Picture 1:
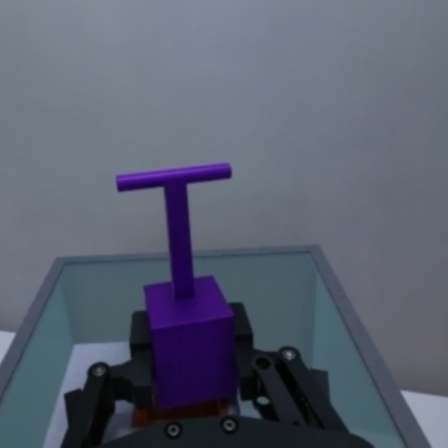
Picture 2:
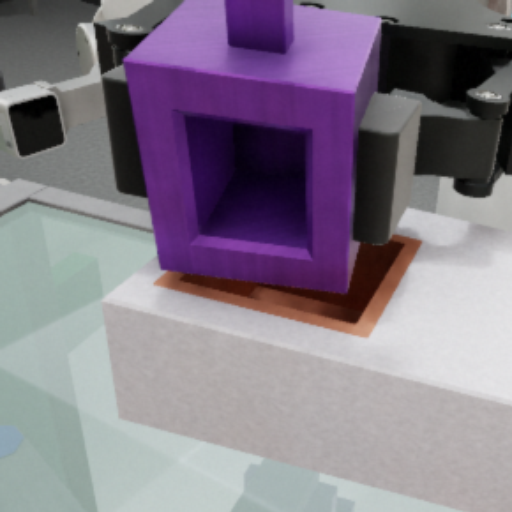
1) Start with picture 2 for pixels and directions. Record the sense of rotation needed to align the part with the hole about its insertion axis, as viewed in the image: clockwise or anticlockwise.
clockwise
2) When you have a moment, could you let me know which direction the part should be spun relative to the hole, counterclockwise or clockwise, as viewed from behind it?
Clockwise
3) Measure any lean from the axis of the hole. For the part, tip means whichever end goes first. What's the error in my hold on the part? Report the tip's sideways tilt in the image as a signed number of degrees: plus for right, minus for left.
2.5°
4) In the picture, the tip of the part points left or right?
right
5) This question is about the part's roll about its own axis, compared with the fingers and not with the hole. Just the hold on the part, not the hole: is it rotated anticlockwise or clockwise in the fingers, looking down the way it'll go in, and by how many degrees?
Anticlockwise, 6.7°
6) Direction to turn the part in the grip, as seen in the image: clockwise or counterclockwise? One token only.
clockwise
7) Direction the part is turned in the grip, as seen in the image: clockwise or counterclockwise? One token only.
counterclockwise
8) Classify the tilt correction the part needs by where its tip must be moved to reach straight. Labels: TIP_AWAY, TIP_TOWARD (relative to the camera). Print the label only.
TIP_TOWARD
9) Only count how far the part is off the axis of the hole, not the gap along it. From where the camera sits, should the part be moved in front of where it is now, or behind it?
in front
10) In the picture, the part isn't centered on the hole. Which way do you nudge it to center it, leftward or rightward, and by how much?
Rightward, 4.7 mm
